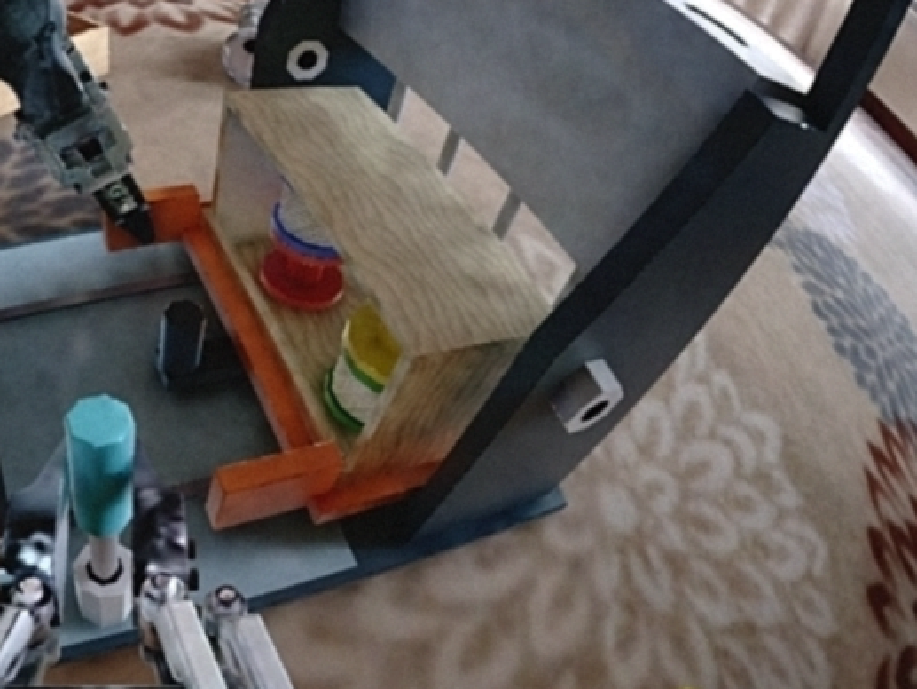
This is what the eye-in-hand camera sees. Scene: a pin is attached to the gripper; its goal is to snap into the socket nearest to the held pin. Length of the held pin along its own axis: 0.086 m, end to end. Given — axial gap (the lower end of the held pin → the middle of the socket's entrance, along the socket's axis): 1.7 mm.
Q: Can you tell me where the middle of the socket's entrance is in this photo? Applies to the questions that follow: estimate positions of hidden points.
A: (104, 568)

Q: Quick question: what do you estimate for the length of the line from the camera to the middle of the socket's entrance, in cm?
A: 24.9 cm

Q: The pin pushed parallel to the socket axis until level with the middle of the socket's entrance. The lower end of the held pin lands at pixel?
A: (104, 574)

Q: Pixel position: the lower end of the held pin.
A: (104, 573)

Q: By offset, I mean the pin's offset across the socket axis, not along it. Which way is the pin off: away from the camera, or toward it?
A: toward

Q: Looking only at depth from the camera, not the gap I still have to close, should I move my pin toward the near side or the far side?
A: Toward the far side.

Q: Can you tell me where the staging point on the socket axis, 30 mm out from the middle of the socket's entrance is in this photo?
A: (103, 534)

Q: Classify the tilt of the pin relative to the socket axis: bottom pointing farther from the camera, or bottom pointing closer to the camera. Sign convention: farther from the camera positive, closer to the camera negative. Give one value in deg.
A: -6
